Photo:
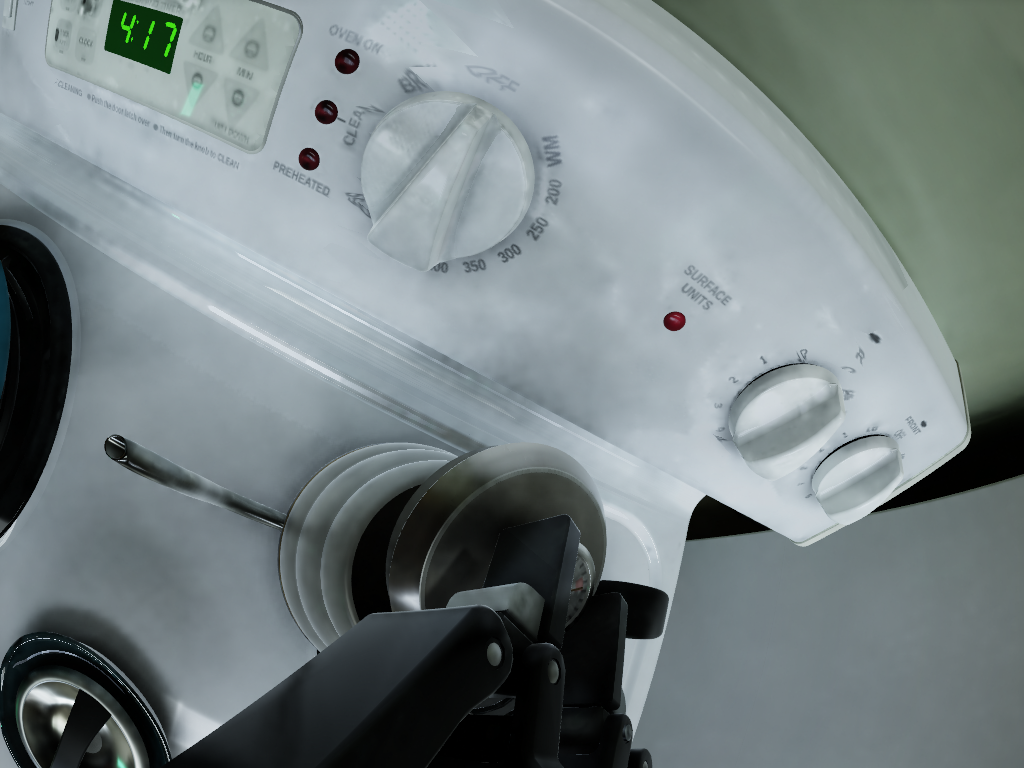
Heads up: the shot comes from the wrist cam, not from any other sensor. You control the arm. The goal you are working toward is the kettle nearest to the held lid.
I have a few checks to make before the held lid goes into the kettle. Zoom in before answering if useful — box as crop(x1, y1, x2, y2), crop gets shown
crop(190, 298, 660, 768)
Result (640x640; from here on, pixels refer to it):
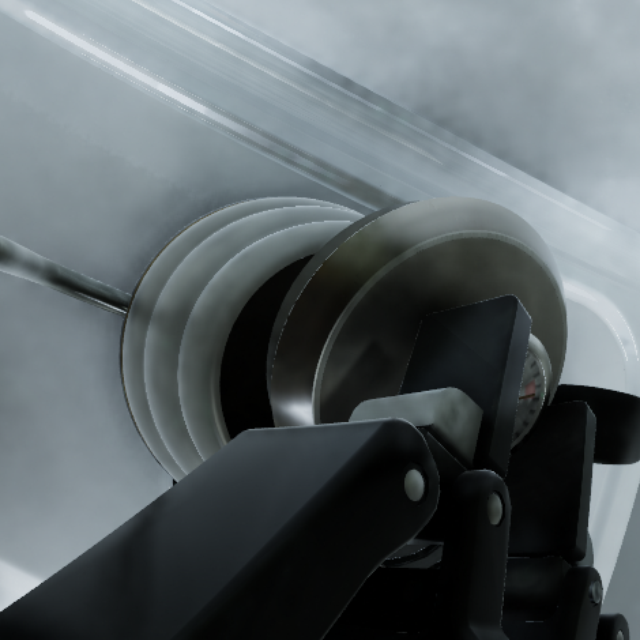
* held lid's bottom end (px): x=416, y=352
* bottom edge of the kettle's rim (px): x=341, y=519
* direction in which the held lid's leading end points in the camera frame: [-0.55, -0.05, 0.84]
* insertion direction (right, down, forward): [-0.44, 0.31, 0.84]
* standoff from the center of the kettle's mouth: 22.7 mm
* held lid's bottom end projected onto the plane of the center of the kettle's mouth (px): x=383, y=349
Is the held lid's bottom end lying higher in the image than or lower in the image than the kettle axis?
higher
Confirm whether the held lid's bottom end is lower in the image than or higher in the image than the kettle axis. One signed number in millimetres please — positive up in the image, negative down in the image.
11.1
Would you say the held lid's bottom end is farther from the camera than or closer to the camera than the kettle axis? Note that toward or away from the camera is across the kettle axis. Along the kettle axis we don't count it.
farther
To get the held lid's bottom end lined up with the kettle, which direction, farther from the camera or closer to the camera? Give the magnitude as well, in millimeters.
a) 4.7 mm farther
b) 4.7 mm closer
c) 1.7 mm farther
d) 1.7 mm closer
b
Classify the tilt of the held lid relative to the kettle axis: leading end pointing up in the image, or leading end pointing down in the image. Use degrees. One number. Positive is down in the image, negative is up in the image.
-17.9
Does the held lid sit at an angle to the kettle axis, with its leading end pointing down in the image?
no
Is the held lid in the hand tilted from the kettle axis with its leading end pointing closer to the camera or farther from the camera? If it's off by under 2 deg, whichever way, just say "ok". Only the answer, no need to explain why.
closer
